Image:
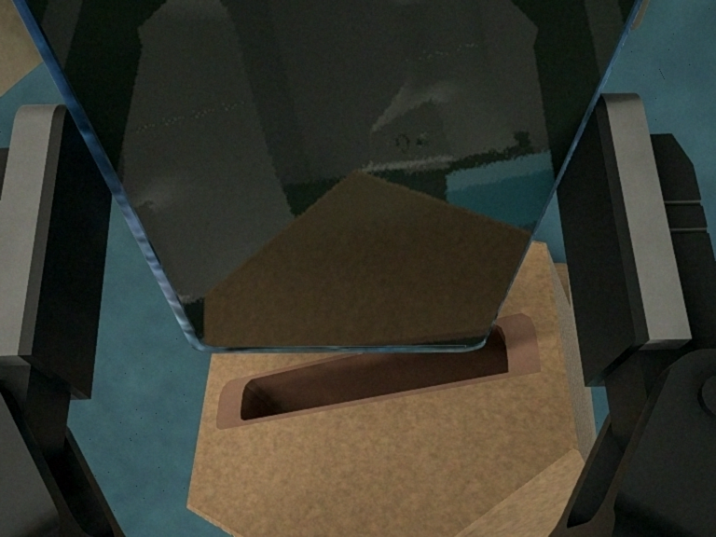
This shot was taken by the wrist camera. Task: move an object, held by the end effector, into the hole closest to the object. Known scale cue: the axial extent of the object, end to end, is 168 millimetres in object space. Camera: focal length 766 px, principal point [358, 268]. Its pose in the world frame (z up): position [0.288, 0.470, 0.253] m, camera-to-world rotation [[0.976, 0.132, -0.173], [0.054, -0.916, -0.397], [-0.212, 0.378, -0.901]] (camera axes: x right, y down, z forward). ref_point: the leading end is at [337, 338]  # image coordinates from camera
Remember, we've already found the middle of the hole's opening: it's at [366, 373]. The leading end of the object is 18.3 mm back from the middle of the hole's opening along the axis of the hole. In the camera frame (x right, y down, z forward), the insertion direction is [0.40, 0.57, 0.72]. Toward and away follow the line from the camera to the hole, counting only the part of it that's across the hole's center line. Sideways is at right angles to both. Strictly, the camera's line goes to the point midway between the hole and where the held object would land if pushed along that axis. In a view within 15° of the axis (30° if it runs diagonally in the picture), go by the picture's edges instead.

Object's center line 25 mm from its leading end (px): [336, 297]
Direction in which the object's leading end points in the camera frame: [-0.02, 0.45, 0.89]
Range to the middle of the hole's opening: 20.6 cm
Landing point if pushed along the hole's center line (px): [366, 373]
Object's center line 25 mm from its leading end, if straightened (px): [290, 283]

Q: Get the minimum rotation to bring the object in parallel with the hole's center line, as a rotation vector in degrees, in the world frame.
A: [-6, -16, 21]

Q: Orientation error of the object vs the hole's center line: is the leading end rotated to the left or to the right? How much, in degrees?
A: 13° left

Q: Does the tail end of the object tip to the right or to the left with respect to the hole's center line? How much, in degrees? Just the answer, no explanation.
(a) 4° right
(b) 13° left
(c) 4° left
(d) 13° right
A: d

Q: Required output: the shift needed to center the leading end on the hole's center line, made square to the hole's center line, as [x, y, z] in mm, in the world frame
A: [0.0, -0.1, 0.1]

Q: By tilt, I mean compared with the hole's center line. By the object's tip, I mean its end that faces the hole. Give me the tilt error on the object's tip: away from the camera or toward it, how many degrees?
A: Away from the camera, 24°
